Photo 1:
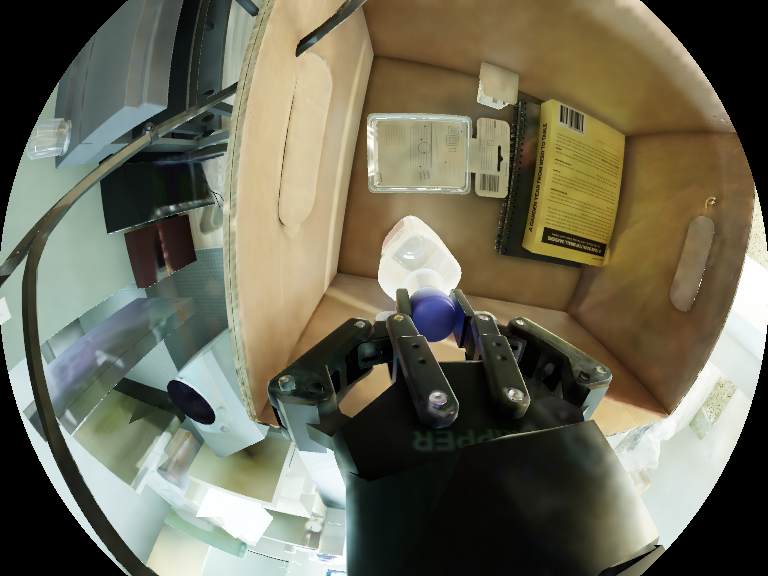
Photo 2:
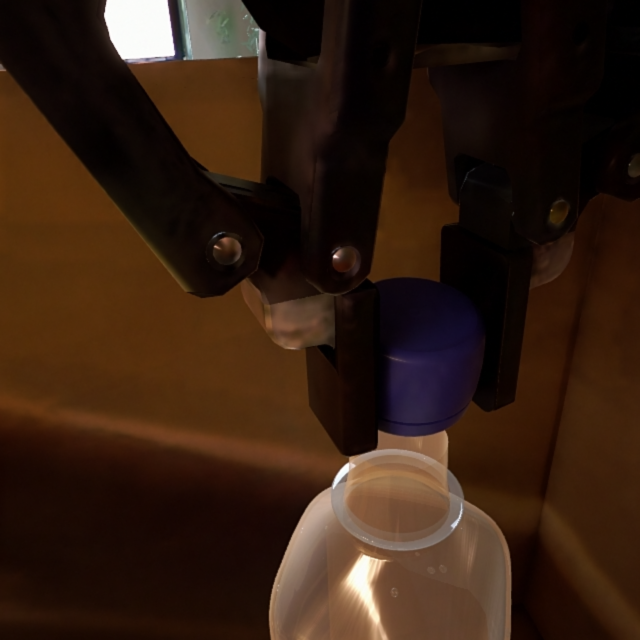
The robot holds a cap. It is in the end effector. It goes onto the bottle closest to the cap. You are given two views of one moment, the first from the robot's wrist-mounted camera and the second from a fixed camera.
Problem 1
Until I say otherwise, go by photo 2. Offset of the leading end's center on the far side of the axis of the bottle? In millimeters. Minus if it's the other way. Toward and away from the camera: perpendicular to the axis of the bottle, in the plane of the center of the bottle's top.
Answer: -0.3
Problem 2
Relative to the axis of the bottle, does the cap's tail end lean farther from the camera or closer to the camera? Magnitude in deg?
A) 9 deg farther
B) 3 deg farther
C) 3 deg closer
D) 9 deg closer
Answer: D
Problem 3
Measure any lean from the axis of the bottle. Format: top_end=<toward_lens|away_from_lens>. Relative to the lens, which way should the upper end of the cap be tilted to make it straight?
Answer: top_end=away_from_lens
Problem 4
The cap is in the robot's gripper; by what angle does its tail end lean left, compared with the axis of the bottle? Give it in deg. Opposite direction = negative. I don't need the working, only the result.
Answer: -4
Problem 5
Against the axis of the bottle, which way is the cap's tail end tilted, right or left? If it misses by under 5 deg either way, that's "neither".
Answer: neither
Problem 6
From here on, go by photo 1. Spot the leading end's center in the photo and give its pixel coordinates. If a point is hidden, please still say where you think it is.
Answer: (428, 308)
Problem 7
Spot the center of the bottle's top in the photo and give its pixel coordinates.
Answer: (426, 300)
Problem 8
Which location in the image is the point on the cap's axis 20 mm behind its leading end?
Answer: (433, 319)
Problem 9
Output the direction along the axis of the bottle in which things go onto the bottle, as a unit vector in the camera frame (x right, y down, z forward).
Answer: [0.04, -0.39, 0.92]
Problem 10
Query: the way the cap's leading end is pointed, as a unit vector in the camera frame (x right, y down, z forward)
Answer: [0.01, -0.23, 0.97]
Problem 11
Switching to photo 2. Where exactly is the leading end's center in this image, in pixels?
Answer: (403, 389)
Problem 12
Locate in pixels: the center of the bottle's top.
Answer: (398, 436)
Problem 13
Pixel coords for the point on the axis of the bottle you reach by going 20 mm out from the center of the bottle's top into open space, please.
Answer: (401, 365)
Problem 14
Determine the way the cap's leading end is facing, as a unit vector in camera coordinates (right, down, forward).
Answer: [-0.01, 0.79, 0.61]
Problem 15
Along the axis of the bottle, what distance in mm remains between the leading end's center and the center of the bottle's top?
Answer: 13.9 mm
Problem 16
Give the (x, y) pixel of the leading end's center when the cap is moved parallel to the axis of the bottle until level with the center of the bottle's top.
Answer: (401, 437)
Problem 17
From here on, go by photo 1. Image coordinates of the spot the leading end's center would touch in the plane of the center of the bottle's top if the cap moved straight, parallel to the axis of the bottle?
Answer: (425, 299)
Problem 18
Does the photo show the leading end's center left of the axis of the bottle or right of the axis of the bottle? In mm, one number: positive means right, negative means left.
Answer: -0.3
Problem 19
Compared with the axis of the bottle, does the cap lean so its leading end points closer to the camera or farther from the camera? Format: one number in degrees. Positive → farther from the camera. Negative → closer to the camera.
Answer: 9
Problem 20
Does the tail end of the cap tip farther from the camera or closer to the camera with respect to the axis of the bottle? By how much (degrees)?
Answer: Closer, 9 deg
